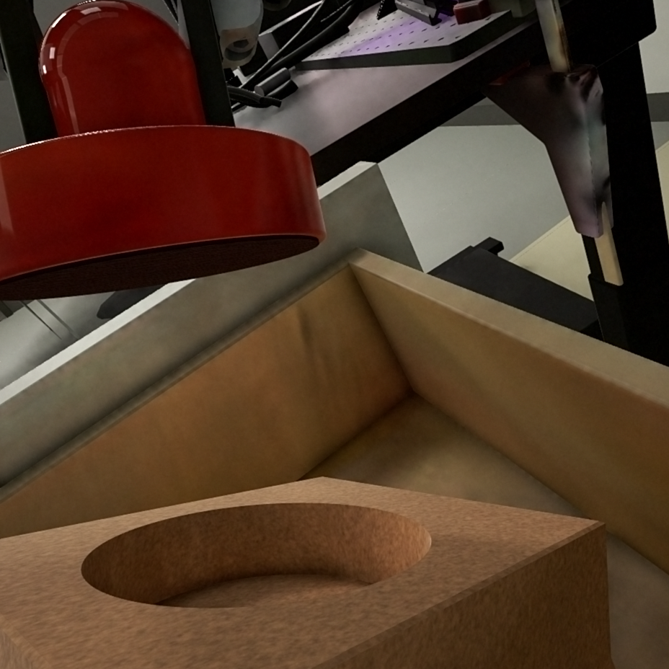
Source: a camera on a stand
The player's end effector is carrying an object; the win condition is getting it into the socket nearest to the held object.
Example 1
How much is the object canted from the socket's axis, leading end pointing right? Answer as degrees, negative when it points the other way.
11.3
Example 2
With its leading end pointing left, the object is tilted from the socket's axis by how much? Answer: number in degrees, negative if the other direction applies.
-11.3
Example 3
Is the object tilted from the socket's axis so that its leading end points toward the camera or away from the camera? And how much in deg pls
5.9° away
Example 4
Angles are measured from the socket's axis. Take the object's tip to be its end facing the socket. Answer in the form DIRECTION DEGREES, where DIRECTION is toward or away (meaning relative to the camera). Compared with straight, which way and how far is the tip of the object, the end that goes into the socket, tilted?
away 5.9
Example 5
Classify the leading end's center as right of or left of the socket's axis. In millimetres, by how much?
21 mm left
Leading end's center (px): x=166, y=271
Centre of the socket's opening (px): x=265, y=540
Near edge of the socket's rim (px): x=285, y=603
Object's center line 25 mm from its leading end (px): x=141, y=160
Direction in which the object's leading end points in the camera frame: [0.19, 0.98, 0.11]
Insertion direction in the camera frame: [0.02, 1.00, -0.04]
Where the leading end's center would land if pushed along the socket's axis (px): x=169, y=546
